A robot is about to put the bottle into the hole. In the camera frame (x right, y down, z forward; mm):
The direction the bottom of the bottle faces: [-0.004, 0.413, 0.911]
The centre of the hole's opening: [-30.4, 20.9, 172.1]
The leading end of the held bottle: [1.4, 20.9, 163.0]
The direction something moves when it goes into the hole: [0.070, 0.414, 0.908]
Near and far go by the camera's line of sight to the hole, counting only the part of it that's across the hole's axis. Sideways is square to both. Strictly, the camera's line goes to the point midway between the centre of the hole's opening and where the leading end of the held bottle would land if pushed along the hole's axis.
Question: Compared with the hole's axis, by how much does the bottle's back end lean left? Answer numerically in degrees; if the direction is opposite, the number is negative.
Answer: -4

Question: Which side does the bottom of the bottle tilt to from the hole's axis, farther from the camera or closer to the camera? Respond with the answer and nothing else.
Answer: Farther

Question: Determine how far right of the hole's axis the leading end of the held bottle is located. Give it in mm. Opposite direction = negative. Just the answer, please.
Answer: 27.0

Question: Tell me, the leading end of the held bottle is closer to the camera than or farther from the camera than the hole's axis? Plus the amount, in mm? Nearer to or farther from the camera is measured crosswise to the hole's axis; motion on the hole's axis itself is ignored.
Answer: Closer, 18.1 mm
